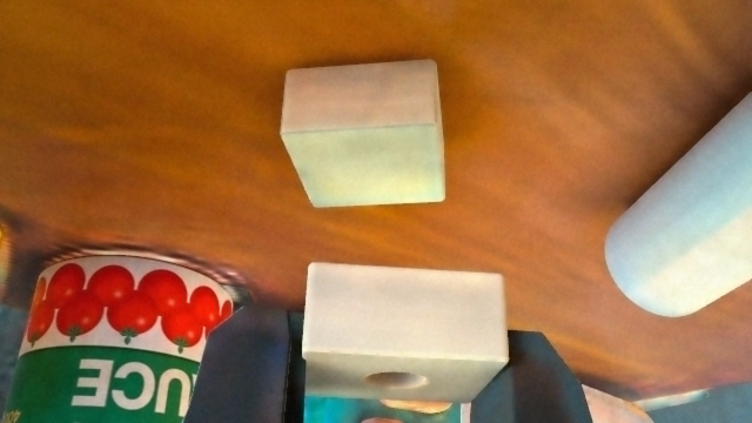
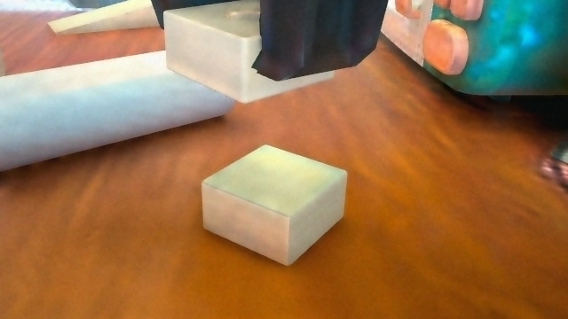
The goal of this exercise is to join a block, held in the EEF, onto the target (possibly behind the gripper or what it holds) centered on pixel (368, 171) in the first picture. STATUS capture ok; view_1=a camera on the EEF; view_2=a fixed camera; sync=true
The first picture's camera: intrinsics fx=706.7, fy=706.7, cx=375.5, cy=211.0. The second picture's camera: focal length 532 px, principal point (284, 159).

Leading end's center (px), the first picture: (397, 298)
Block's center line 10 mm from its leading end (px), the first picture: (396, 354)
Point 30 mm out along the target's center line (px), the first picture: (364, 313)
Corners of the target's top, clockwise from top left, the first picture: (277, 133), (438, 124), (446, 203), (312, 209)
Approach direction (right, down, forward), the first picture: [0.02, -0.89, 0.46]
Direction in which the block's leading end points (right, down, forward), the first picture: [0.03, -0.89, 0.46]
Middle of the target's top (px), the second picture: (276, 175)
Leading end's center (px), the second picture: (249, 73)
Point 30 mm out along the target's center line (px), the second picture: (279, 70)
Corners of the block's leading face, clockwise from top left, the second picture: (165, 68), (254, 49), (335, 78), (243, 105)
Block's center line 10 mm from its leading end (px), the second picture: (250, 34)
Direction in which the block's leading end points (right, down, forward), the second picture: [-0.04, 0.89, 0.46]
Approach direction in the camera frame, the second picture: [-0.03, 0.89, 0.46]
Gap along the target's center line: 29 mm
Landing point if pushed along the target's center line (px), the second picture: (249, 174)
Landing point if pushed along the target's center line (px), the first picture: (398, 159)

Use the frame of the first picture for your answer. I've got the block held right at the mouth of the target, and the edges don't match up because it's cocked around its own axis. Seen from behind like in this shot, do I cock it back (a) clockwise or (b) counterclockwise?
b

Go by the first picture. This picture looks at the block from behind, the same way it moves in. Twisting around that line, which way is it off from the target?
Clockwise.

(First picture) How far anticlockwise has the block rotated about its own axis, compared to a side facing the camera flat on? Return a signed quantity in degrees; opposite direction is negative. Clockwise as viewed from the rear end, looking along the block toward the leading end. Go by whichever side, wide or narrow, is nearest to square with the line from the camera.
-6

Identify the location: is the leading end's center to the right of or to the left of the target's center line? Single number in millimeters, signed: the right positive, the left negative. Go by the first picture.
6

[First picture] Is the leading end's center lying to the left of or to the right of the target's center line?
Right

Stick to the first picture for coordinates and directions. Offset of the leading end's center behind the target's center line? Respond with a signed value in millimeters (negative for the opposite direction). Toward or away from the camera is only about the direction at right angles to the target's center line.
-5

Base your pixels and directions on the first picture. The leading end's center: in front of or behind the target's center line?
In front

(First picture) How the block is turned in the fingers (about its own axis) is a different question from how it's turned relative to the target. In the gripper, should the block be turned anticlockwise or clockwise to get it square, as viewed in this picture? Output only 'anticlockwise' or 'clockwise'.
clockwise

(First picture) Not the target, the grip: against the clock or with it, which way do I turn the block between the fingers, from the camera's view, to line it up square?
with
